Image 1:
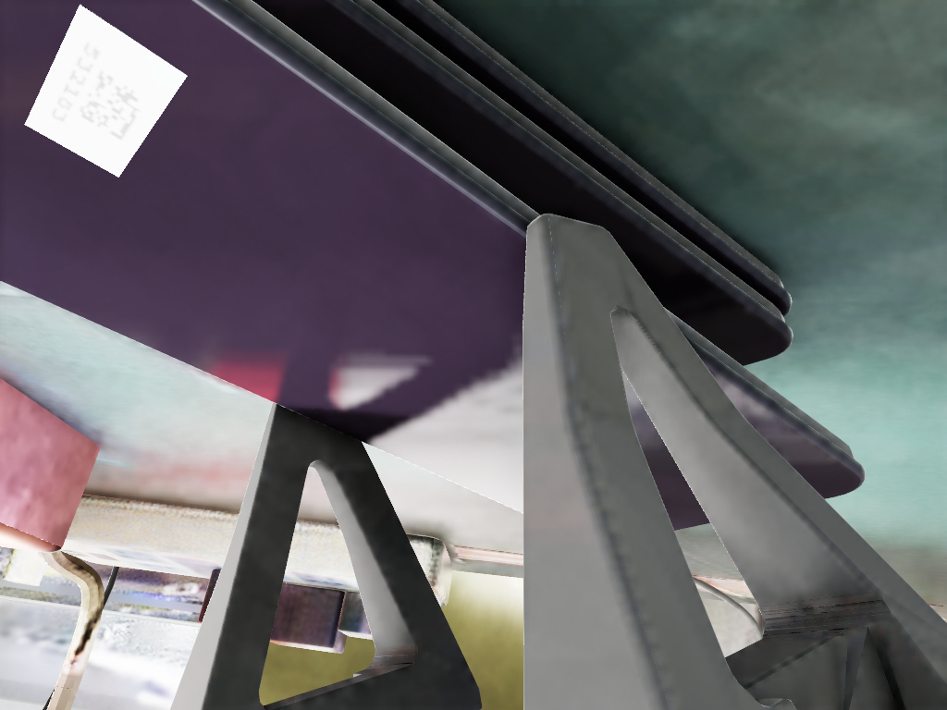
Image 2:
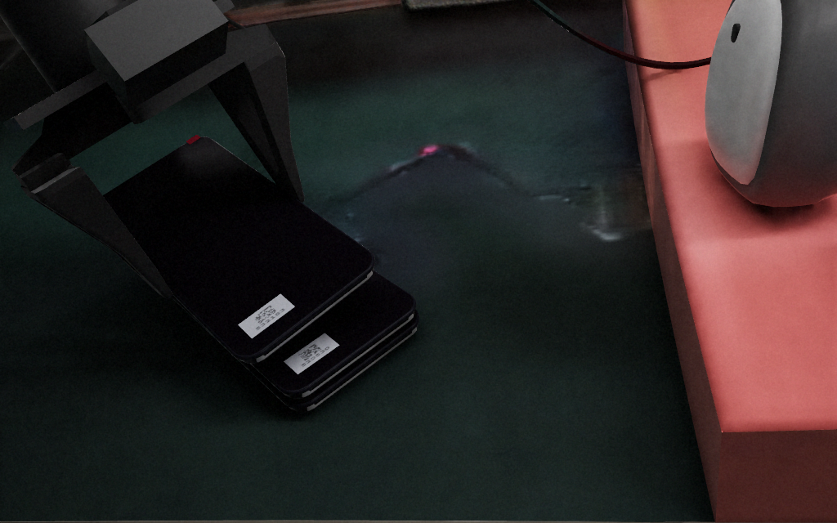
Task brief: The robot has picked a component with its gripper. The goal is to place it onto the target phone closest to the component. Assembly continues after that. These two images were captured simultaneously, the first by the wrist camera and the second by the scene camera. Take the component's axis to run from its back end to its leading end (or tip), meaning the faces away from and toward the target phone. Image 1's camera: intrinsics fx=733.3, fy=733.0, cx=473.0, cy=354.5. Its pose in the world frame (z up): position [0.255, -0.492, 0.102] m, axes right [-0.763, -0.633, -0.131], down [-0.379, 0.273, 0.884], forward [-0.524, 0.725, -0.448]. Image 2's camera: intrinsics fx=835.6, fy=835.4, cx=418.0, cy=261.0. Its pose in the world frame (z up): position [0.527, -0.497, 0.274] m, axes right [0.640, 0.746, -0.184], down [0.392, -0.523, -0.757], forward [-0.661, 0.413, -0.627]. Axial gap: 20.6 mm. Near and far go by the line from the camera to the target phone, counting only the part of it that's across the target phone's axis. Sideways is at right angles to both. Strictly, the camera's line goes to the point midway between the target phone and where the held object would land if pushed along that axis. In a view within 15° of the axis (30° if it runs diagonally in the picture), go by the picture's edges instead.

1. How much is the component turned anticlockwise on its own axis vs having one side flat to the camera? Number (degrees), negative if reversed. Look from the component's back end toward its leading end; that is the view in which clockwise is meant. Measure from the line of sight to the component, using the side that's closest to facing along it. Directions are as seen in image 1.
-35

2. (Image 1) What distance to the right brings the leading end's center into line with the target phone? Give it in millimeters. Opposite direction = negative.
-13

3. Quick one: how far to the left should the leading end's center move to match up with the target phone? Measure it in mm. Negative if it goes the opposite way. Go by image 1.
13

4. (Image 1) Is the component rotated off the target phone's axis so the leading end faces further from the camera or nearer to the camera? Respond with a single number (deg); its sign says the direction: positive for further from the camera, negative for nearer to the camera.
6

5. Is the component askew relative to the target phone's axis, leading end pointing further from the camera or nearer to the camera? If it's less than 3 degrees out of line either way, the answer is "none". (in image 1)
Further

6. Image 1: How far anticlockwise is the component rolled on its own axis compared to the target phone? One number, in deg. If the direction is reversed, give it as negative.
-1
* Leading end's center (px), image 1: [459, 340]
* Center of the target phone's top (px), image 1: [409, 241]
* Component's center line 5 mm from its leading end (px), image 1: [455, 363]
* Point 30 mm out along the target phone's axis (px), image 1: [381, 375]
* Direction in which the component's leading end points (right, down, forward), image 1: [0.12, -0.84, 0.53]
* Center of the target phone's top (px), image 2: [262, 272]
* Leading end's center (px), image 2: [226, 241]
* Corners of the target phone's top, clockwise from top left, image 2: [127, 248], [242, 182], [425, 301], [290, 400]
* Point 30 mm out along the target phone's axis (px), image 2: [244, 226]
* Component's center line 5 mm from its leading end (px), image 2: [222, 234]
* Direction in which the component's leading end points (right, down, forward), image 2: [0.21, 0.69, 0.69]
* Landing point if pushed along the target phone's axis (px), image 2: [239, 272]
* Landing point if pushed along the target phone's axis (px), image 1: [473, 250]
